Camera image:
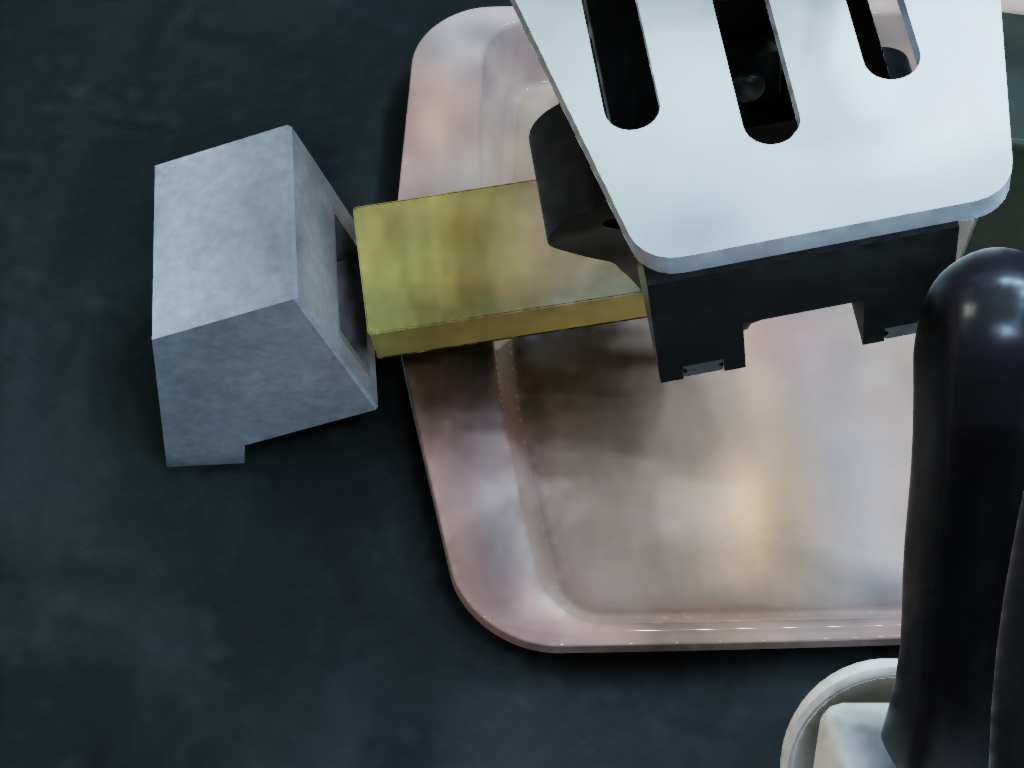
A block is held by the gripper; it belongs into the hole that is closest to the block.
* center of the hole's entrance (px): (351, 290)
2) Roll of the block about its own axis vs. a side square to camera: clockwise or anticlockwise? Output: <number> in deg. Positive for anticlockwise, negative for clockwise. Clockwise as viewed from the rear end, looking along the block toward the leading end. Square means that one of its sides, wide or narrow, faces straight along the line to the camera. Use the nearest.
-25
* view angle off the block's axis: 86°
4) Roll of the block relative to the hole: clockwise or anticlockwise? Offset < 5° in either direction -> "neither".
anticlockwise
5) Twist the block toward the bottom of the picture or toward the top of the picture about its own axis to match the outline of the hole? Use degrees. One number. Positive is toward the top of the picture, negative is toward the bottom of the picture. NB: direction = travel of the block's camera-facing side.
13
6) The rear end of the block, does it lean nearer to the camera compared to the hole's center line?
no
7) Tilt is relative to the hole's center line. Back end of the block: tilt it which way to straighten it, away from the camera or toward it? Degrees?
Toward the camera, 12°
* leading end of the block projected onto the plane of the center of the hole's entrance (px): (346, 288)
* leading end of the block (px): (364, 283)
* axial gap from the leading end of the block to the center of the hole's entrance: 0.003 m
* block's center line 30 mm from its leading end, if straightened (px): (527, 236)
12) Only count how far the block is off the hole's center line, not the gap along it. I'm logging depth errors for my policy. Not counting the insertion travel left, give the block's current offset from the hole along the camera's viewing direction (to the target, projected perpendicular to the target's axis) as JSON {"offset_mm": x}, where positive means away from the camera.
{"offset_mm": -2}
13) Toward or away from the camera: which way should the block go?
Away from the camera
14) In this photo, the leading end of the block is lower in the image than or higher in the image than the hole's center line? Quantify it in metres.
higher, 0.001 m
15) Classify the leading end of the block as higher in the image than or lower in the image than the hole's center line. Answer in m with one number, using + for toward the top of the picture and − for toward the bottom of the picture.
0.001
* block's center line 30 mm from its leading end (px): (534, 257)
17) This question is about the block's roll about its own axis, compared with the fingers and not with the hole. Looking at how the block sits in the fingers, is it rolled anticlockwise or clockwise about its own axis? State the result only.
anticlockwise
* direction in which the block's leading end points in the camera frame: [-0.99, 0.15, 0.01]
